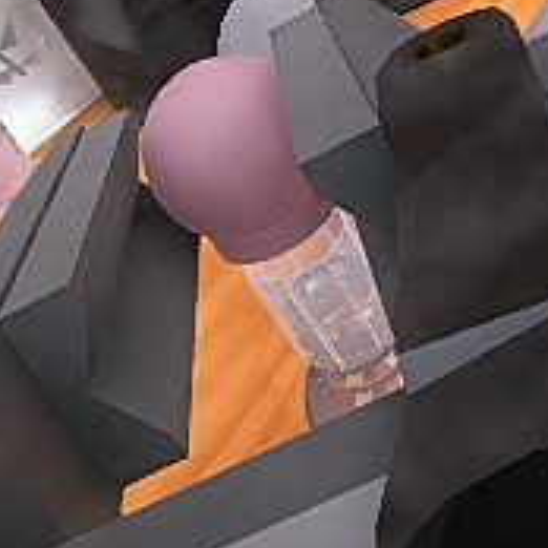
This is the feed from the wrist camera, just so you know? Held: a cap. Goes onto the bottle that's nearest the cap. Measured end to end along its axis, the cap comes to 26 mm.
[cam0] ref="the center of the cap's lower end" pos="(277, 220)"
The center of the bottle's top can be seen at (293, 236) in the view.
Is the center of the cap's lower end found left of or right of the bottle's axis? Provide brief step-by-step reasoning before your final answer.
Lower end at (277, 220), bottle at (293, 236)
Gap along the axis ≈ 4.0 mm
Pushed straight on, it lands at (289, 238)
Its miss has a component of 5.3 px left
Scale that way ≈ 6.88 px/mm
Offset = 5.3 / 6.88 = 0.8 mm
=> Left

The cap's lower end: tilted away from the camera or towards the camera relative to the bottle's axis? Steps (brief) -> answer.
If it were straight, the cap would be seen about 54° from end-on
It's seen about 62° from end-on
Its top leans 62 - 54 = 8° away from the camera, so its lower end points towards the camera
=> Towards
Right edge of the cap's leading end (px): (334, 184)
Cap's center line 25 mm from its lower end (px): (190, 76)
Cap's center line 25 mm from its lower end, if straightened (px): (191, 88)
